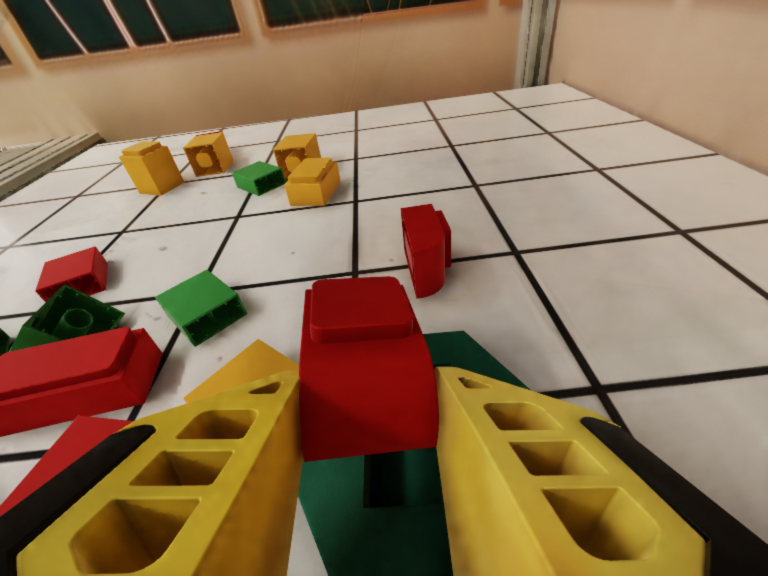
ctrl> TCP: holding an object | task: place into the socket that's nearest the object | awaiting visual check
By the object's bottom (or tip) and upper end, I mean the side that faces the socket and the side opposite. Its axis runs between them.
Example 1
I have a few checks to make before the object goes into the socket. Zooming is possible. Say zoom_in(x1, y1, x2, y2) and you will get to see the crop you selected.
zoom_in(190, 180, 560, 550)
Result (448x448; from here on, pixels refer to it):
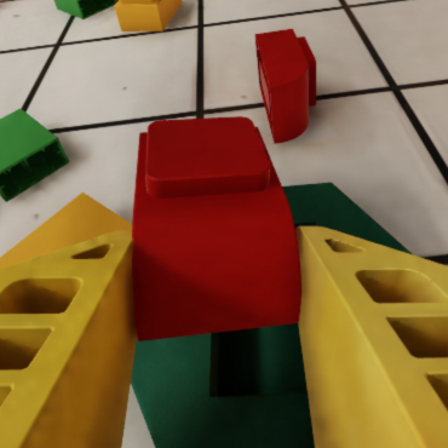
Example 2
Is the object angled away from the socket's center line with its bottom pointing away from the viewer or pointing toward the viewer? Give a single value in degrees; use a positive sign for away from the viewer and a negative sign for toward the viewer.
-10
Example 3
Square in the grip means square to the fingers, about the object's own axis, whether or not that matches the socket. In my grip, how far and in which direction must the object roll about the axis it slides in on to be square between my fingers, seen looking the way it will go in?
6° clockwise
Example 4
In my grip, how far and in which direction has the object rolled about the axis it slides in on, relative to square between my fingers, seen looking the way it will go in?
6° counterclockwise
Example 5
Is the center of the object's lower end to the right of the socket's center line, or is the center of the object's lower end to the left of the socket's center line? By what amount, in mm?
13.4 mm left
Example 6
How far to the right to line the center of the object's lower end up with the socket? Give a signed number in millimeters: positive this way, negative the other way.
13.4
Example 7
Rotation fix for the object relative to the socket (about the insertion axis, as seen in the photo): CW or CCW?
CW
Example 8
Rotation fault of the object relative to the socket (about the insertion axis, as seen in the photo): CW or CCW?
CCW
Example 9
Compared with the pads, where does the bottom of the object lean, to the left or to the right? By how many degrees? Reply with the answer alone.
0°
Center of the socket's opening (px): (271, 296)
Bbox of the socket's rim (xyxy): [209, 221, 349, 397]
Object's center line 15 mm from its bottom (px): (208, 196)
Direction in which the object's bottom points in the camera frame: [-0.02, 0.88, 0.48]
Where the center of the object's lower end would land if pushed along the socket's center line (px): (222, 301)
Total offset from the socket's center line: 13.5 mm
